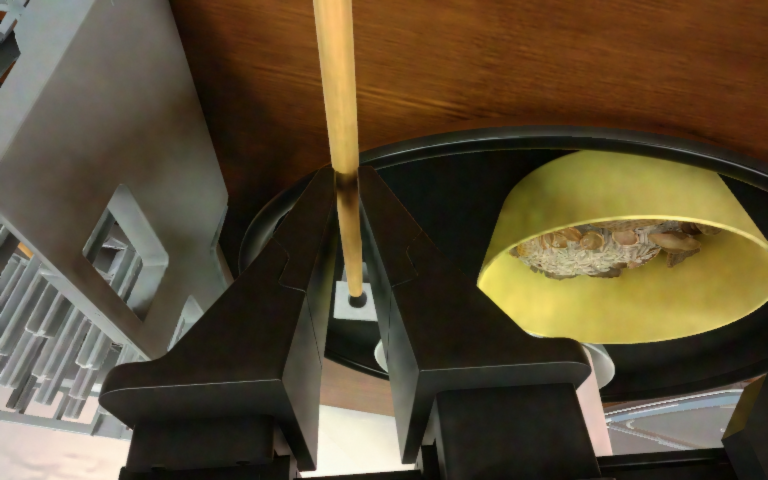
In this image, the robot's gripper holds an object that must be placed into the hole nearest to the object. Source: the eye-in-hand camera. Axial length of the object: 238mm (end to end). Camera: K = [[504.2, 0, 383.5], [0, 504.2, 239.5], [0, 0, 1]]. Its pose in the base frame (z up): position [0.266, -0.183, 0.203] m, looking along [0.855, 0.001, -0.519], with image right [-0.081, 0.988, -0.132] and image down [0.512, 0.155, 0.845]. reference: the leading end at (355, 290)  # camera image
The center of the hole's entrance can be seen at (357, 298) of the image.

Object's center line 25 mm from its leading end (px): (354, 276)
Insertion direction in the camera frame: [-0.03, 0.17, 0.99]
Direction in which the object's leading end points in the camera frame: [-0.03, 0.36, 0.93]
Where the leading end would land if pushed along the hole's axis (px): (356, 293)
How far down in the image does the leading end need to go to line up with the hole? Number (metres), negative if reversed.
0.0025
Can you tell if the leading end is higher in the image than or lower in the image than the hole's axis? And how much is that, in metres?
Higher, 0.0025 m
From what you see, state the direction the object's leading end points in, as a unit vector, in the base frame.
[0.98, 0.03, -0.17]
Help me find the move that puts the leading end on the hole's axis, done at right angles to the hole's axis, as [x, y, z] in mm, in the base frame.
[0.9, 0.8, 2.3]
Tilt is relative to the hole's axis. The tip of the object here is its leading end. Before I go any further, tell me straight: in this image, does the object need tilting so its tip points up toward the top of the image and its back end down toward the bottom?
Yes
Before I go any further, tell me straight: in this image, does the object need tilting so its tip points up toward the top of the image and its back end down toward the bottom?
Yes
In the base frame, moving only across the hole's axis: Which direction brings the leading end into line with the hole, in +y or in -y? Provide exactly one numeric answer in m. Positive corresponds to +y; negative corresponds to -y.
0.0008
